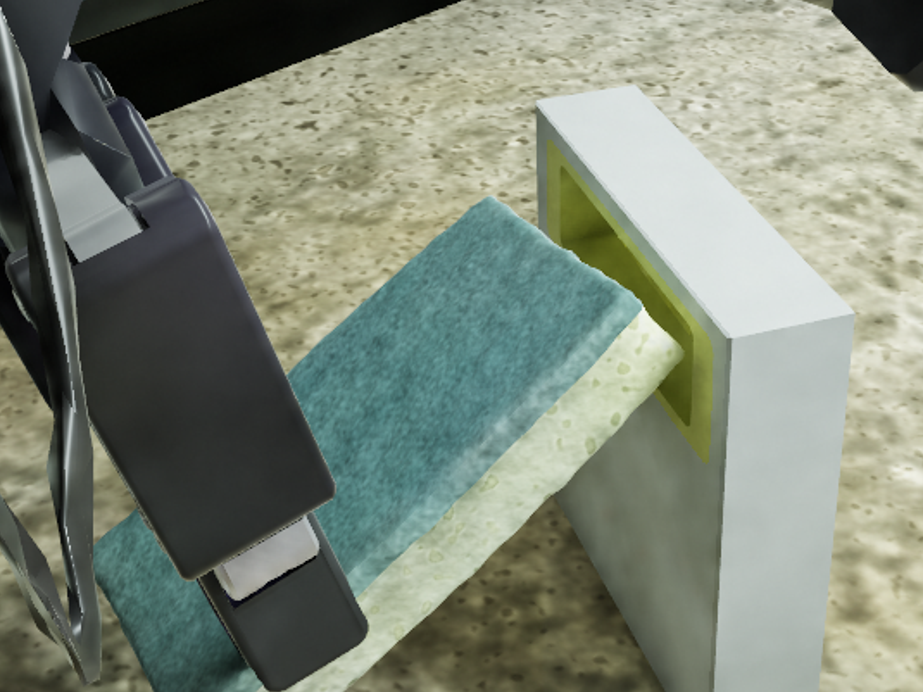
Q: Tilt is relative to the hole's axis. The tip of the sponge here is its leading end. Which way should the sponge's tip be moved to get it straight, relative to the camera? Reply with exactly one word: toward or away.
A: away
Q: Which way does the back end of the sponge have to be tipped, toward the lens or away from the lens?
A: Toward the lens
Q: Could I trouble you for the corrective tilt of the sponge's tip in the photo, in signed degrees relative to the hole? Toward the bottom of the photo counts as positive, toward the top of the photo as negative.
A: +32°
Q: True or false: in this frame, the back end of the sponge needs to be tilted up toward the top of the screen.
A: True
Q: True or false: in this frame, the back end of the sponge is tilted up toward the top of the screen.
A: False
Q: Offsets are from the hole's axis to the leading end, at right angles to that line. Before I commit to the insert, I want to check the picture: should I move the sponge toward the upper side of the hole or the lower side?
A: Move it toward the lower side in the picture.
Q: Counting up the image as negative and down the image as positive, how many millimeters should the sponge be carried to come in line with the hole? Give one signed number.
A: +5.5 mm
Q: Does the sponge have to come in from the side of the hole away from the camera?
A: No
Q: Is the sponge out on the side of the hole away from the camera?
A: No
